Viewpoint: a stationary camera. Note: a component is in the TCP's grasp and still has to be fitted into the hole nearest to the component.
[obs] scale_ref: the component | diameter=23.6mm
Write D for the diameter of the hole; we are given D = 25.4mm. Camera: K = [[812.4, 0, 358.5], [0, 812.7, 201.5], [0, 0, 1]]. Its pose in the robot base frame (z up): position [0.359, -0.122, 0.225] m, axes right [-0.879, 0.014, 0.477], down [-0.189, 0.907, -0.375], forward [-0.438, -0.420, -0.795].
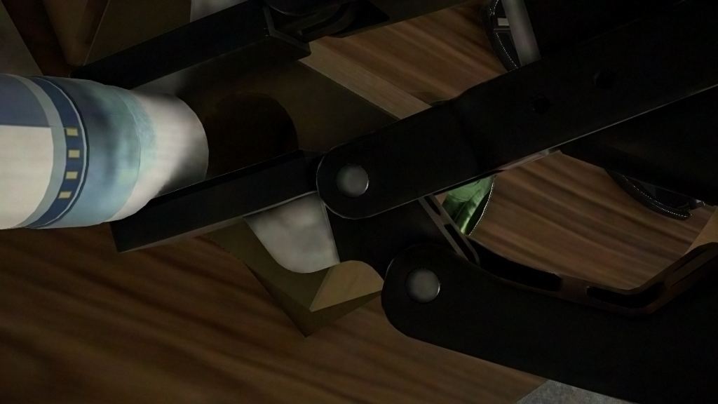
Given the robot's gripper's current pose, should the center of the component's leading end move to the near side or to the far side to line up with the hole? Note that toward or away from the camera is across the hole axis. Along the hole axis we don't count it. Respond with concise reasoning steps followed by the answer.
Leading end at (161, 154), hole at (246, 150)
Gap along the axis ≈ 25.2 mm
Pushed straight in, it lands at (239, 157)
Its miss has a component of 6.6 px to the far side
Scale that way ≈ 3.94 px/mm
Offset = 6.6 / 3.94 = 1.7 mm
Answer: Near side

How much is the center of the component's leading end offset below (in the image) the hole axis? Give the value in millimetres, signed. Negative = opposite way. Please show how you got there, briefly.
Leading end at (161, 154), hole at (246, 150)
Gap along the axis ≈ 25.2 mm
Pushed straight in, it lands at (239, 157)
Its miss has a component of 6.5 px toward the bottom of the picture
Scale that way ≈ 4.72 px/mm
Offset = 6.5 / 4.72 = 1.4 mm
Answer: 1.4

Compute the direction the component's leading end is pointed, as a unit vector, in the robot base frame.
[-0.76, -0.41, -0.50]

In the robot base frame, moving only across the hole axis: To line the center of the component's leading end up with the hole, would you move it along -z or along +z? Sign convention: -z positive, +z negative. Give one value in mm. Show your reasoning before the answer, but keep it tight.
Move toward the bottom of the picture ≈ -1.4 mm, along [-0.18, 0.88, -0.43]
Move to the far side ≈ -1.7 mm, along [0.61, -0.25, -0.75]
z: -1.4 × -0.43 + -1.7 × -0.75 = 1.9 mm
Answer: -1.9
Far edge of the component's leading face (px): (114, 152)
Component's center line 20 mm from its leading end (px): (82, 153)
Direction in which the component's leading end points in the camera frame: [0.43, -0.04, 0.90]
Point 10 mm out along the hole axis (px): (218, 149)
